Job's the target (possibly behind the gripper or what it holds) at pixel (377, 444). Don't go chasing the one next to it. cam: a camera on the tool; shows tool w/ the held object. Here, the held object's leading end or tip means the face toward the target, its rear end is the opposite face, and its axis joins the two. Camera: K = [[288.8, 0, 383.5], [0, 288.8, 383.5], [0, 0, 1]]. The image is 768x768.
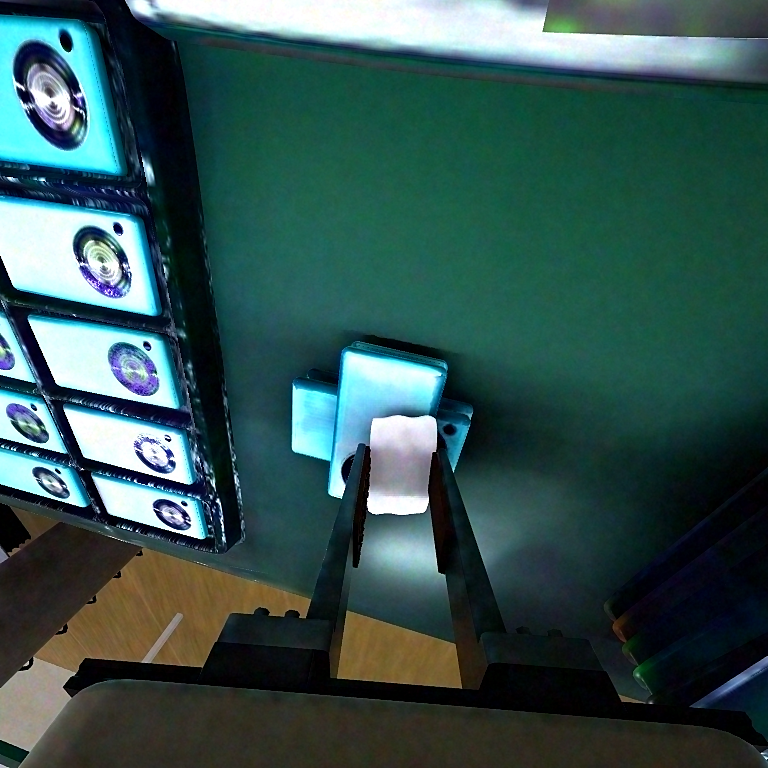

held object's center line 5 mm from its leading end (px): (401, 470)
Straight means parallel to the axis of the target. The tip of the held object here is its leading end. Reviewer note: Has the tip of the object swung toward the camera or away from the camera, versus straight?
The tip has swung 8° away from the camera.
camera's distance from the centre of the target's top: 17.0 cm
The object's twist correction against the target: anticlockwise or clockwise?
The twist correction is clockwise.
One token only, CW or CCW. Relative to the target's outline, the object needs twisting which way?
CW
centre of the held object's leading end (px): (401, 465)
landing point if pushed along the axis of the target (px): (403, 452)
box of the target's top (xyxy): [327, 350, 446, 517]
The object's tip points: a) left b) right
a
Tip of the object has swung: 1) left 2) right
1
